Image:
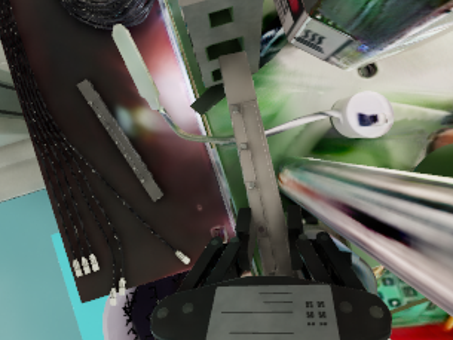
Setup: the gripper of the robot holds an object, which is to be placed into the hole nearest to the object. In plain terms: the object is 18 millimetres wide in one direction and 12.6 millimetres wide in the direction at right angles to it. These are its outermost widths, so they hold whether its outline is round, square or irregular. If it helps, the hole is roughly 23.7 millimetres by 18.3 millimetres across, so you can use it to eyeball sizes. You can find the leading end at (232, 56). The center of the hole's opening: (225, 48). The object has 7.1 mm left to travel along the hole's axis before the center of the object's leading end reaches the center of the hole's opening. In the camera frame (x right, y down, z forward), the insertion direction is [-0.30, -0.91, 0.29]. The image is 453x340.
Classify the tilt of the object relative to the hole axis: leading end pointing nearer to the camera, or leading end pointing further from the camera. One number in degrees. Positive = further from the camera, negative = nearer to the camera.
-4
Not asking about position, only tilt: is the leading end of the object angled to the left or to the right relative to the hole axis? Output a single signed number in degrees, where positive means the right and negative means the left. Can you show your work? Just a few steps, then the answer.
Leading end at (232, 56)
50 mm back along its center line: (248, 131)
If it were straight, that would be at (256, 127)
The difference has a component of 8.8 px to the left
At about 1.65 px/mm, that's 8.8 / 1.65 = 5.3 mm
Its rear end leans asin(5.3 / 50) = 6° that way, so its leading end points to the right
=> +6
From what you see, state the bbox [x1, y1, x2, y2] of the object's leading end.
[217, 50, 246, 63]
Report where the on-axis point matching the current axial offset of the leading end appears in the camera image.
(228, 58)
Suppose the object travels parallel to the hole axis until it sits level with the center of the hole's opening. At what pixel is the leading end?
(228, 47)
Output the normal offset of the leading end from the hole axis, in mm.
2.5 mm
